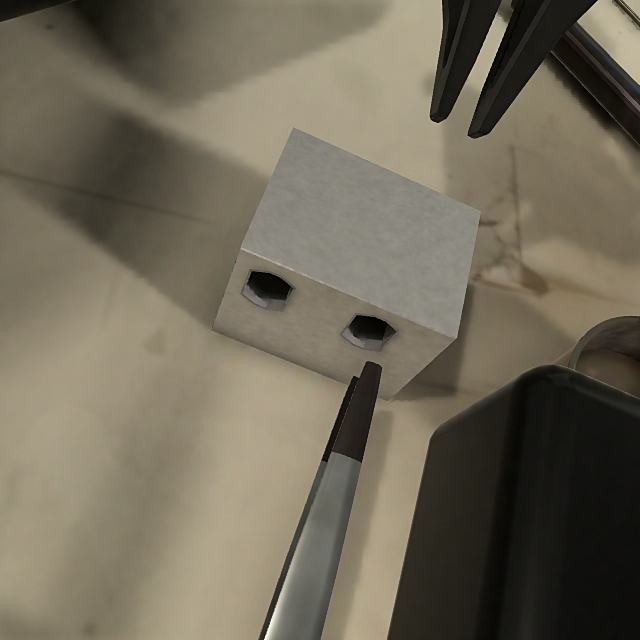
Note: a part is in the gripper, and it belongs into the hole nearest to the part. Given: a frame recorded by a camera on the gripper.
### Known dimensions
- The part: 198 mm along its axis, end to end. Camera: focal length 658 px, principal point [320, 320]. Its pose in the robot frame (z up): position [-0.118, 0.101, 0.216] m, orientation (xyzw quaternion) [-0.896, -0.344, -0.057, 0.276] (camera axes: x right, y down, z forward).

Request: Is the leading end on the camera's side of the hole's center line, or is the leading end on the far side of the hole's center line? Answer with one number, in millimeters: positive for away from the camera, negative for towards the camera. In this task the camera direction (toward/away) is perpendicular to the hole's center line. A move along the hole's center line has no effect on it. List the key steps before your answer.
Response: Leading end at [366, 372], hole at [368, 333]
Gap along the axis ≈ 13.9 mm
Pushed straight in, it lands at [376, 335]
Its miss has a component of 0.3 px away from the camera
Scale that way ≈ 1.64 px/mm
Offset = 0.3 / 1.64 = 0.2 mm
Final answer: +0.2
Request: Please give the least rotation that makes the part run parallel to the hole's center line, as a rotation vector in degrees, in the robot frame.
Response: [-3, -1, 0]
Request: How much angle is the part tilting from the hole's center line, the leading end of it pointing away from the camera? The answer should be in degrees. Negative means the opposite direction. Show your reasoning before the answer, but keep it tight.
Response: If it were straight, the part would be seen about 61° from end-on
It's seen about 65° from end-on
Its rear end leans 65 - 61 = 4° away from the camera, so its leading end points towards the camera
Final answer: -4
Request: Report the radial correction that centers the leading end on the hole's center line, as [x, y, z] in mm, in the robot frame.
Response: [-2.5, -1.0, -0.4]
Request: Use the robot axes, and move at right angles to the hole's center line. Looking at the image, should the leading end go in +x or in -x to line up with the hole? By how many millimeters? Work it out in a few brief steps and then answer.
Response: Move right ≈ -2.7 mm, along [0.90, 0.36, 0.23]
Move away from the camera ≈ -0.2 mm, along [0.21, 0.09, -0.97]
x: -2.7 × 0.9 + -0.2 × 0.21 = -2.5 mm
Final answer: -x, 2.5 mm
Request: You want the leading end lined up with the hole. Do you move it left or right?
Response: left
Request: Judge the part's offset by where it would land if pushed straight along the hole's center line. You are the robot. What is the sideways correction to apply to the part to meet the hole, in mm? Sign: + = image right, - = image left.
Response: -2.7 mm
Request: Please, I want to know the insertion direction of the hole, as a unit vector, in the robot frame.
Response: [-0.37, 0.93, 0.00]
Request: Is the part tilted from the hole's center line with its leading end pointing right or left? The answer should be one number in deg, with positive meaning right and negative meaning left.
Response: +1
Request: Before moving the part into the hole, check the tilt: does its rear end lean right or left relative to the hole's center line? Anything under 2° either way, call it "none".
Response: none
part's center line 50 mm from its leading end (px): [321, 530]
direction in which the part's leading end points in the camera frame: [0.29, -0.83, 0.48]
